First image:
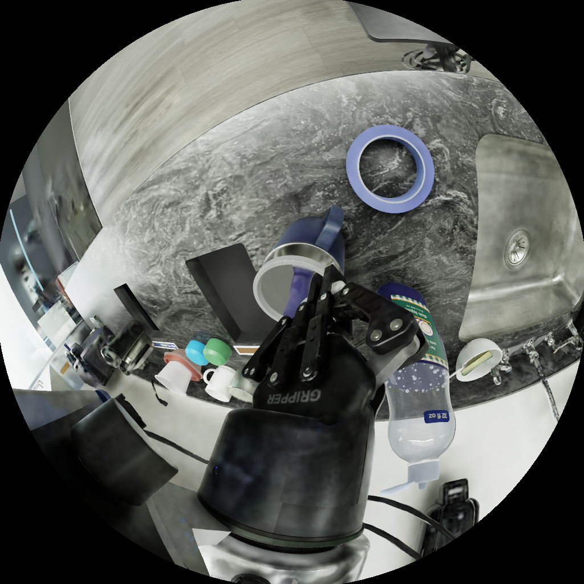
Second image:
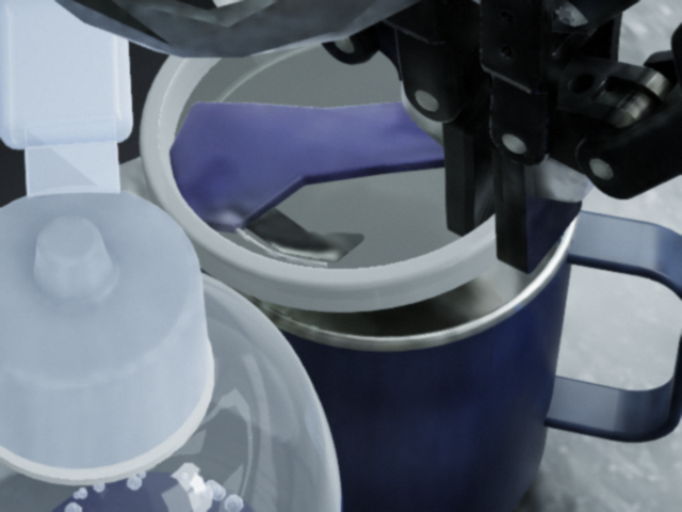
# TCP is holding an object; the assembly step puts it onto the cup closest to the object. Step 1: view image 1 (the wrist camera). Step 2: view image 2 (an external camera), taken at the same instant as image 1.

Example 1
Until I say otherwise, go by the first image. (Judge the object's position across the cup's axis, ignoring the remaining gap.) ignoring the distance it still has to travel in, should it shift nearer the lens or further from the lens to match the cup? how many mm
nearer the lens, 6.2 mm

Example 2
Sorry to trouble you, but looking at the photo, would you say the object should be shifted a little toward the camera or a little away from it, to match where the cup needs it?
toward

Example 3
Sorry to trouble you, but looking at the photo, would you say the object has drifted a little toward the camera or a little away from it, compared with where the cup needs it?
away

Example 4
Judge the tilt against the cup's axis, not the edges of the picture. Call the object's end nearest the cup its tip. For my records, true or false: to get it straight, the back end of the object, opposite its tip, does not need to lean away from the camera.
True
